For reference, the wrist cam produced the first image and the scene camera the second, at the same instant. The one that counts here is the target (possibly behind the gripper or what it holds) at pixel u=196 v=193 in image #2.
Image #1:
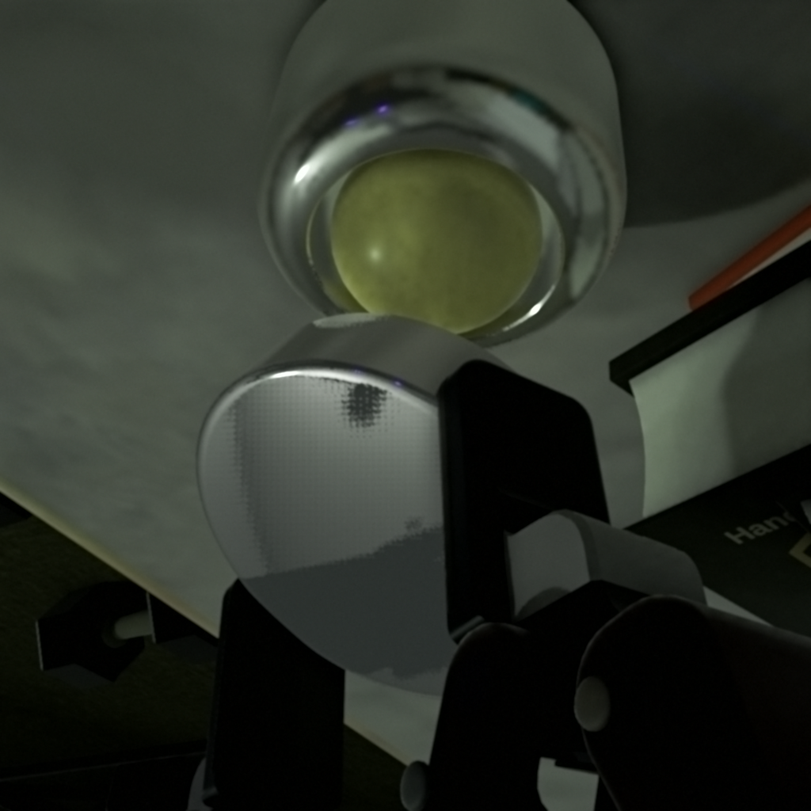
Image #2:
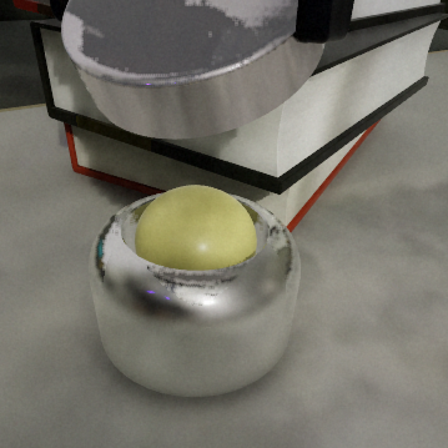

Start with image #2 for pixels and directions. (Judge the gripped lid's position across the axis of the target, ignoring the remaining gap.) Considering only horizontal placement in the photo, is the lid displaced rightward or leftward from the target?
It's displaced rightward.
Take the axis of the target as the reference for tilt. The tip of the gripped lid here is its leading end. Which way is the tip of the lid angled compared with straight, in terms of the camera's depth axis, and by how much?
Away from the camera, 23°
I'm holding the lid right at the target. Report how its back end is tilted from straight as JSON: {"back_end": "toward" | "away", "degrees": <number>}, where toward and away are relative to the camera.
{"back_end": "toward", "degrees": 23}
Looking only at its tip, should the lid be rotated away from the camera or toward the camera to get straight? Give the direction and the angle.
Toward the camera, 23°
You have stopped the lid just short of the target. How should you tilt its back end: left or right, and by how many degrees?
Right, 14°
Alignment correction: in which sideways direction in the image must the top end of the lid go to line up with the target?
Right
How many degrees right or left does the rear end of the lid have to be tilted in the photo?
14° right.
